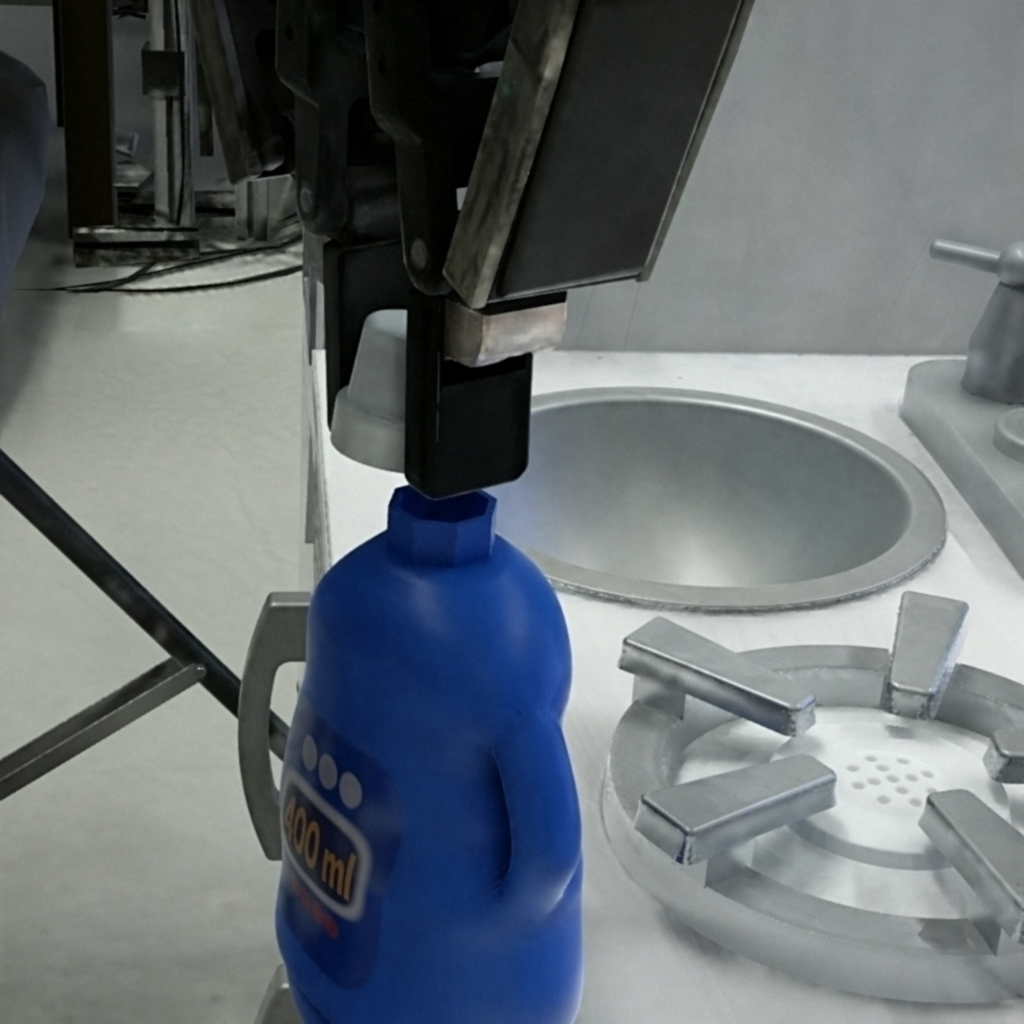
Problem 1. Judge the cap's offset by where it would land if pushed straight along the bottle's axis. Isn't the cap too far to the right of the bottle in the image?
No

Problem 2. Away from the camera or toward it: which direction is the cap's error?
Away from the camera.

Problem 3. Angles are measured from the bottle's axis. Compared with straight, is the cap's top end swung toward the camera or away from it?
The top end is swung away from the camera.

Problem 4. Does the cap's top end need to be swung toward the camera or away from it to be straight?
The top end needs to be swung toward the camera.

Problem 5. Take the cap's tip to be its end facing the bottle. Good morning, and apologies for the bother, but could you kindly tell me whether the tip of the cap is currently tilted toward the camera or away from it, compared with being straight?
Toward

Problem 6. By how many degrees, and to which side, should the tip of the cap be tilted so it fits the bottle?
7° to the right
